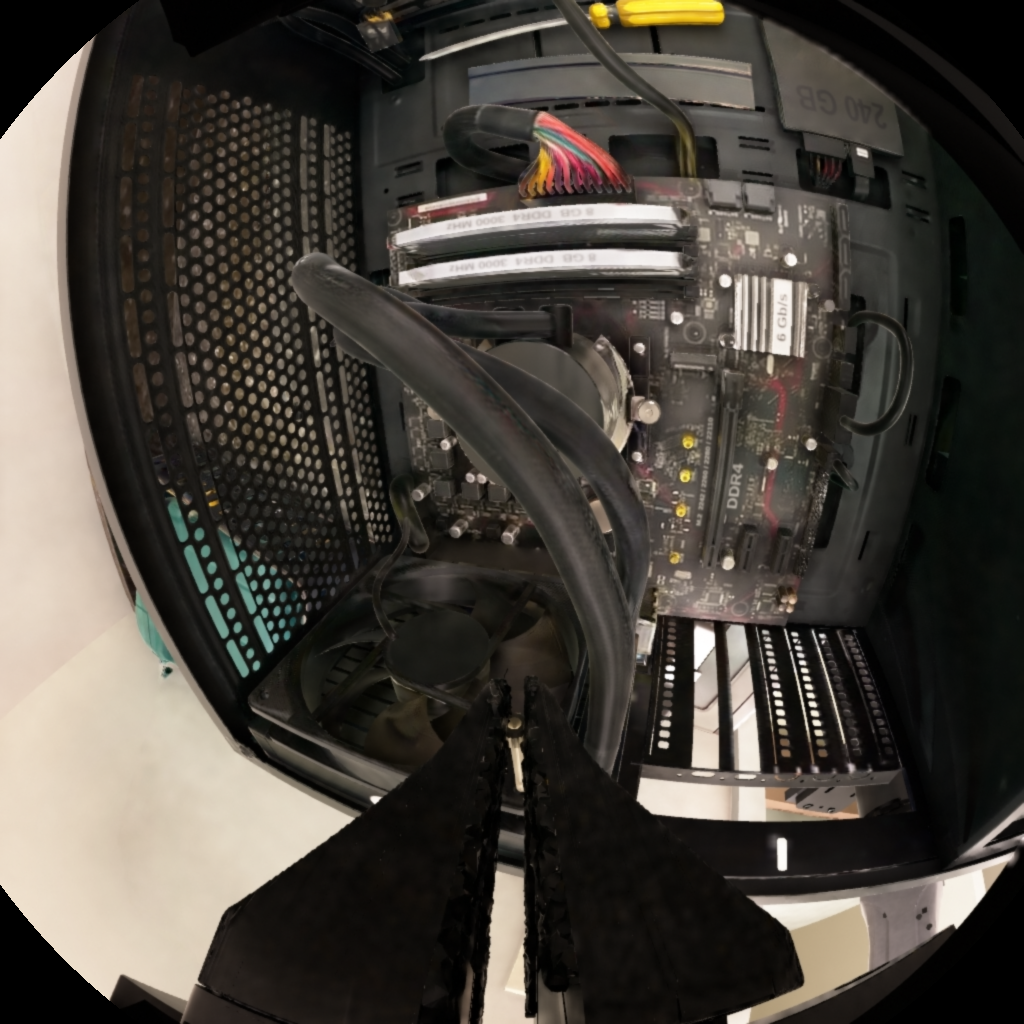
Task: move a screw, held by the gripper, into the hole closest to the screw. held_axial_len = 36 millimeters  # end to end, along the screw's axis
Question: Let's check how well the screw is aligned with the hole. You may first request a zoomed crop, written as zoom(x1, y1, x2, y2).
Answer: zoom(490, 720, 590, 820)
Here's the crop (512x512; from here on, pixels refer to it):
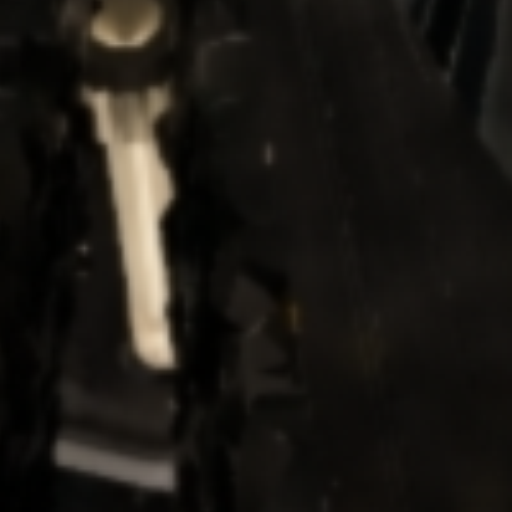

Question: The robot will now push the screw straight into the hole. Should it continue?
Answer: Not yet. Swing the screw's rear end 3° to the far side, pivoting on its leading end. Then guide it straight in.

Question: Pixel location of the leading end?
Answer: (165,345)

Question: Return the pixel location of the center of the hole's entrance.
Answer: (158,354)

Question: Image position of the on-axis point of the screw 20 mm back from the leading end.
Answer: (144,183)

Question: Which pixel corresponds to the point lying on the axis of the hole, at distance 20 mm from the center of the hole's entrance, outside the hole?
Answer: (144,179)

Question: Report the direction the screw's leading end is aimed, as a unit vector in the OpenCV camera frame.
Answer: [0.07, 0.88, 0.48]

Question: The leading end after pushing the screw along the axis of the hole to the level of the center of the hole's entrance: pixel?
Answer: (167,361)
